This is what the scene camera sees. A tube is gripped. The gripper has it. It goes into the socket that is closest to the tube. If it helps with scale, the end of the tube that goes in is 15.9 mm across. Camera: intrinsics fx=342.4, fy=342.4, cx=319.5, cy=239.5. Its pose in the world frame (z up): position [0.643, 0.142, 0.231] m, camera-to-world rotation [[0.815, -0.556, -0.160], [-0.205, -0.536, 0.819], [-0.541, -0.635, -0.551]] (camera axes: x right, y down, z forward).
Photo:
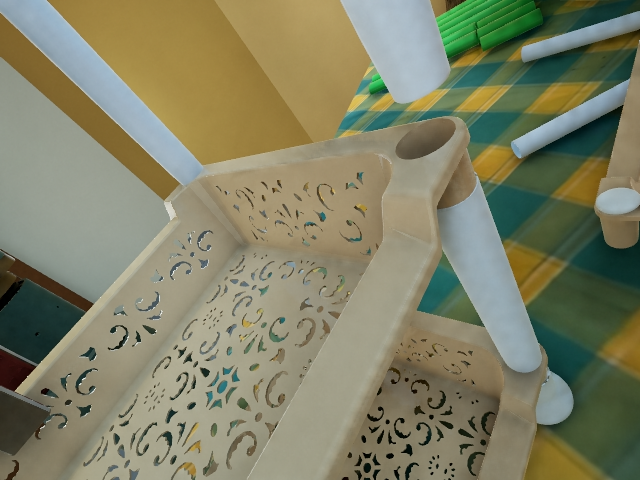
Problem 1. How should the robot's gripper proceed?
Shift the tube 4.7 mm left and 7.5 mm toward the camera. Then slide it straight in.

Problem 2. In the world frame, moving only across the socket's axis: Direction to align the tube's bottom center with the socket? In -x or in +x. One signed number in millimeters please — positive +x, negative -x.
-6.7

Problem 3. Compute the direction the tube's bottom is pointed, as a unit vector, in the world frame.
[0.00, -0.01, -1.00]

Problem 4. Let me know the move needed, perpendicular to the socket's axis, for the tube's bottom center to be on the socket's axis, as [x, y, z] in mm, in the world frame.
[-6.7, -5.8, 0.0]

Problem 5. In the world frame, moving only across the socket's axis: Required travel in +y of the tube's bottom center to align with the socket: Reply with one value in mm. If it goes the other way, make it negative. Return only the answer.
-5.8

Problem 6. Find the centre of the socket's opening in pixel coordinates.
[424, 139]

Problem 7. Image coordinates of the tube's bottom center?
[421, 85]

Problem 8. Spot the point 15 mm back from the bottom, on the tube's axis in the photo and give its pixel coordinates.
[397, 28]

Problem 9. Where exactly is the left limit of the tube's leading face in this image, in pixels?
[394, 101]

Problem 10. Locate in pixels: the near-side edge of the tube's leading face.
[426, 95]

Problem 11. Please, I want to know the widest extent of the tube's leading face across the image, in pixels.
65

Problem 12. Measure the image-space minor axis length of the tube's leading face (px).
22

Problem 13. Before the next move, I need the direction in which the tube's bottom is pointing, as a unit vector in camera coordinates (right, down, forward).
[0.54, 0.64, 0.54]

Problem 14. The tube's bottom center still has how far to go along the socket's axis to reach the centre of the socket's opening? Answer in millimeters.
10.2 mm

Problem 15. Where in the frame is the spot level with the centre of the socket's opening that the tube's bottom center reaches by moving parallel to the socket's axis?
[435, 118]

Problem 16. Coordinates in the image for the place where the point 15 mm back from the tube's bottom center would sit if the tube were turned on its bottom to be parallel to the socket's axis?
[397, 29]

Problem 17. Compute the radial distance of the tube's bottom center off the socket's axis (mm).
8.8
